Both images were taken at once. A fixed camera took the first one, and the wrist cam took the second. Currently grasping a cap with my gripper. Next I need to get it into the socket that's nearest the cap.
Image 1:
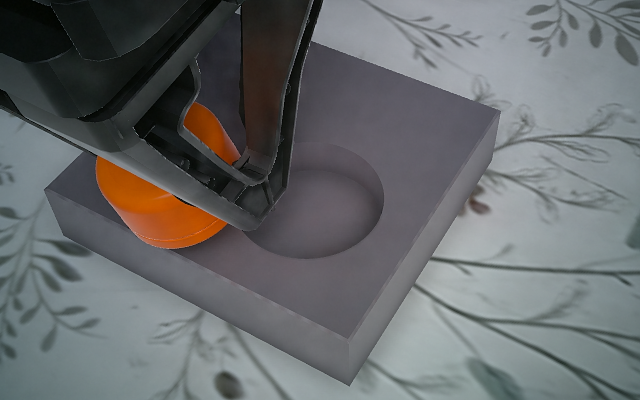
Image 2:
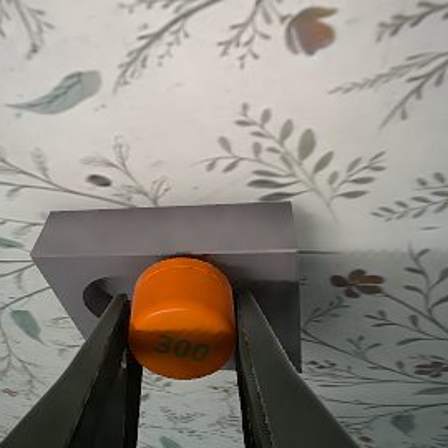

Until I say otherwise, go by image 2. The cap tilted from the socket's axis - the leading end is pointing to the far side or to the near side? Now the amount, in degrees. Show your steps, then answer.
If it were straight, the cap would be seen about 60° from end-on
It's seen about 46° from end-on
Its rear end leans 60 - 46 = 14° to the near side, so its leading end points to the far side
Answer: far side, 14 degrees
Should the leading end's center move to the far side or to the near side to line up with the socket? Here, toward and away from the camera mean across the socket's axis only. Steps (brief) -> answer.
Image 2: leading end at (183, 295), socket at (132, 305)
Image 1: leading end at (185, 191), socket at (308, 197)
Let g be the gap along the axis, d the offset away from image 2's camera, and s the offset to the right in image 2
s ≈ 16.2 mm
In image 2 it looks -5.7 mm out along the axis: 0.88 g + 0.47 d - 0.03 s = -5.7
In image 1 it looks -28.2 mm across the axis (right is positive): 0.79 d - 0.61 s = -28.2
Solving: g = 6.5 mm, d = -23.2 mm
Answer: far side
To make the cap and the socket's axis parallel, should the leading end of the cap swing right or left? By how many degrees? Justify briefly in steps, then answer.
Leading end at (183, 295)
10 mm back along its center line: (182, 323)
If it were straight, that would be at (179, 328)
The difference has a component of 1.8 px right
At about 3.48 px/mm, that's 1.8 / 3.48 = 0.5 mm
Its rear end leans asin(0.5 / 10) = 3° that way, so its leading end points left
Answer: right, 3 degrees
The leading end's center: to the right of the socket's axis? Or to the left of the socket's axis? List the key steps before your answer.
Leading end at (183, 295), socket at (132, 305)
Gap along the axis ≈ 6.4 mm
Pushed straight in, it lands at (185, 277)
Its miss has a component of 47.5 px right
Scale that way ≈ 2.94 px/mm
Offset = 47.5 / 2.94 = 16.2 mm
Answer: right
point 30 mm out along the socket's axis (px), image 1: (302, 106)
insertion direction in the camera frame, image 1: [0.03, 0.64, 0.77]
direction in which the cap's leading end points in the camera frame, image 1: [0.25, 0.52, 0.82]
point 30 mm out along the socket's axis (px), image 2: (111, 401)
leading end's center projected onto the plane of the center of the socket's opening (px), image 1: (190, 208)
